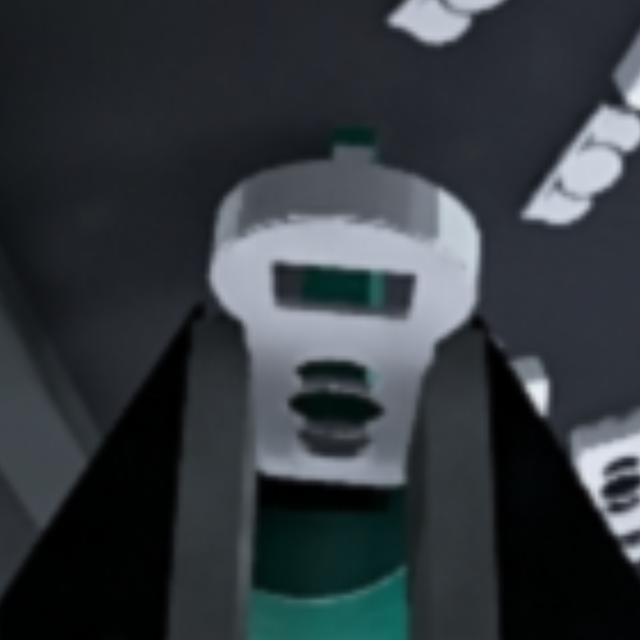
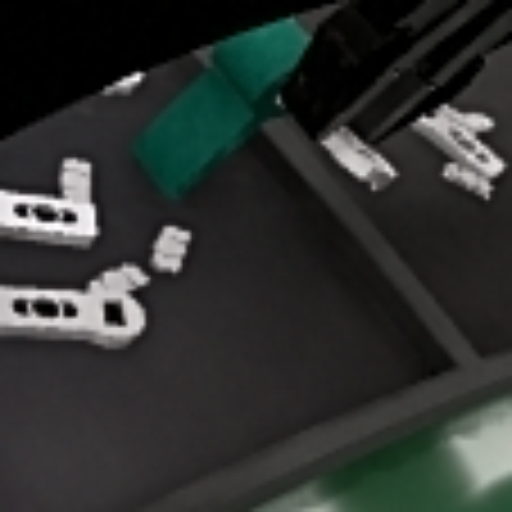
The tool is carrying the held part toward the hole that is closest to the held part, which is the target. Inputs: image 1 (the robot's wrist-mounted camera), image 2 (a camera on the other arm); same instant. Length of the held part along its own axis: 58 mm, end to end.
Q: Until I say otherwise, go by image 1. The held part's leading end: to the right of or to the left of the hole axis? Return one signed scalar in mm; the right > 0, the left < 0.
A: +2.9

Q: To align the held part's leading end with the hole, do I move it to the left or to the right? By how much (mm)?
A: Left, 2.9 mm

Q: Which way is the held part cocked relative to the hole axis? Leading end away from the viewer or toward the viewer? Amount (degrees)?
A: Away, 10°

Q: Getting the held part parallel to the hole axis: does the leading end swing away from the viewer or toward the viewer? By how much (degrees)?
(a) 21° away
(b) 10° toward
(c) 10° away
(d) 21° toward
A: b

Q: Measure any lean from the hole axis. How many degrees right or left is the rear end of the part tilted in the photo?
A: 4° right.

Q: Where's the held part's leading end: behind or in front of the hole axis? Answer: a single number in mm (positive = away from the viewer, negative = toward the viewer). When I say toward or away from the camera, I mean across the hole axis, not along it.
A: +1.2
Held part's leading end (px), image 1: (334, 452)
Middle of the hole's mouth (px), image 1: (314, 481)
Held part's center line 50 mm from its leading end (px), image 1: (347, 231)
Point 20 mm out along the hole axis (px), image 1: (300, 387)
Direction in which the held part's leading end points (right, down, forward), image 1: [-0.04, 0.39, 0.92]
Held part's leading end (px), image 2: (291, 99)
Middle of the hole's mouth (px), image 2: (293, 91)
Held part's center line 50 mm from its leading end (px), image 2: (369, 170)
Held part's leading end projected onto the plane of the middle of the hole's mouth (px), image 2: (285, 93)
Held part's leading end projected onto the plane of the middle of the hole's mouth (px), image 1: (336, 469)
